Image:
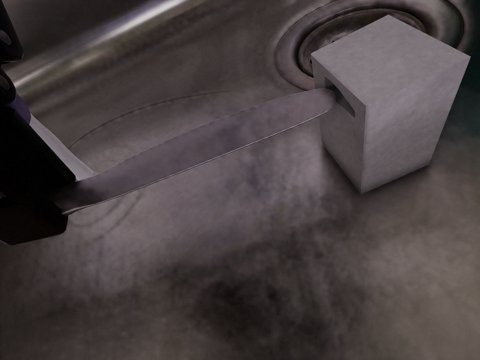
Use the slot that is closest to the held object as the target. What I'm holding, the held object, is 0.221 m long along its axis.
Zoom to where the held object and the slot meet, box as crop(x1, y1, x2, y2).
crop(190, 30, 360, 200)
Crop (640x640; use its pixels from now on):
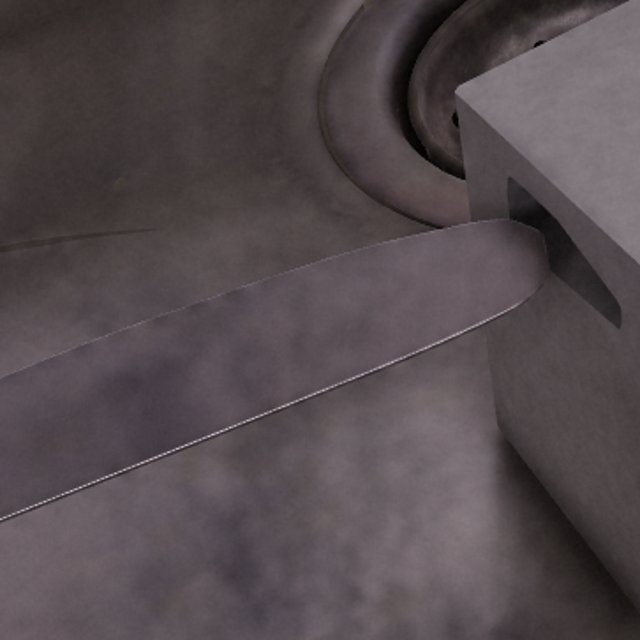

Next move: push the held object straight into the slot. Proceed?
Not yet. Tilt the held object's rear end 4.4° toward the bottom of the picture, pivoting on its leading end. Then push it straight in.
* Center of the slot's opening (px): [560, 253]
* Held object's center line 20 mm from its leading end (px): [339, 321]
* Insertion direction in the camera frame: [0.90, -0.42, -0.08]
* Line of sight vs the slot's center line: 69.4°
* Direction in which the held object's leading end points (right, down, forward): [0.93, -0.35, -0.10]

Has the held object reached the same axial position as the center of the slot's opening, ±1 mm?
Yes
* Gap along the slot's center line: 0.4 mm
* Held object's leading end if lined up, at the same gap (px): [556, 255]
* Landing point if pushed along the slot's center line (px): [550, 238]
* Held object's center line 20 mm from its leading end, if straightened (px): [346, 336]
